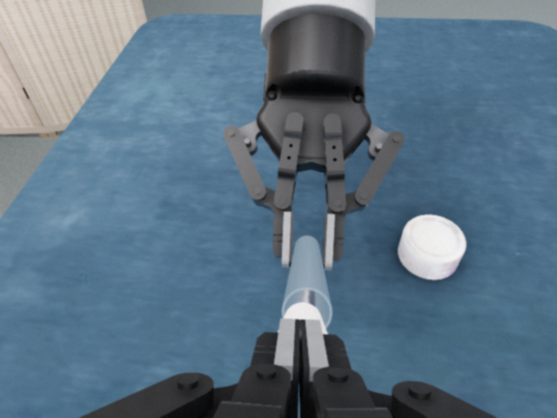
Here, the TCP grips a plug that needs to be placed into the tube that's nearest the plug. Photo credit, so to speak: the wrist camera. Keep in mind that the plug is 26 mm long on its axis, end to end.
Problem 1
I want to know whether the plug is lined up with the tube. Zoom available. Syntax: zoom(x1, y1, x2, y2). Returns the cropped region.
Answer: zoom(260, 260, 360, 360)
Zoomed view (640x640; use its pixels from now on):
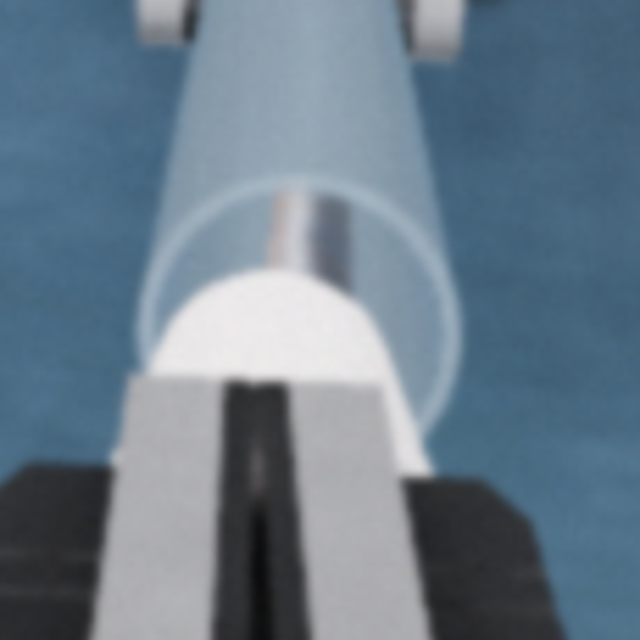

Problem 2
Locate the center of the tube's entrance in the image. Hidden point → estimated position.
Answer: (298, 337)

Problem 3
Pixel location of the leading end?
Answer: (272, 380)

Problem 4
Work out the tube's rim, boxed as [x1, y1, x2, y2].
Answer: [157, 194, 439, 479]

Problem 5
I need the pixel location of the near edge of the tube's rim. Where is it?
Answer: (298, 193)

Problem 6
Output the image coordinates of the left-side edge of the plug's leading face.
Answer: (152, 378)

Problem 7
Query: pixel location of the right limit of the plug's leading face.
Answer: (393, 381)

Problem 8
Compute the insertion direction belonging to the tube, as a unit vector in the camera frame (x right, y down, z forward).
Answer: [0.06, -0.05, 1.00]

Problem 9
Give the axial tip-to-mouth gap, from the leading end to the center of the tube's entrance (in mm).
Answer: 4 mm

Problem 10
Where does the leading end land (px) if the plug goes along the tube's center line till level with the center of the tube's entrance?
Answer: (273, 361)

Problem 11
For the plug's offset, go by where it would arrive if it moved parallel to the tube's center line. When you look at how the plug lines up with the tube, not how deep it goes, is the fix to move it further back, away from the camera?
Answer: No

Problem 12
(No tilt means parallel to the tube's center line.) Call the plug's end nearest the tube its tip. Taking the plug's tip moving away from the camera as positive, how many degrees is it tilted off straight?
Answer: -7.8°

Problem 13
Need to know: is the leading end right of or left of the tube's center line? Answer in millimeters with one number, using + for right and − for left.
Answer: -2

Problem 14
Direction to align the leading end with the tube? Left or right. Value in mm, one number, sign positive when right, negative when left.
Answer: 2

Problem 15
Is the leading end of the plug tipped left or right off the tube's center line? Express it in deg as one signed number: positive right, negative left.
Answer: 0.3

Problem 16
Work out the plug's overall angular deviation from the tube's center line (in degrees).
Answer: 7.9°
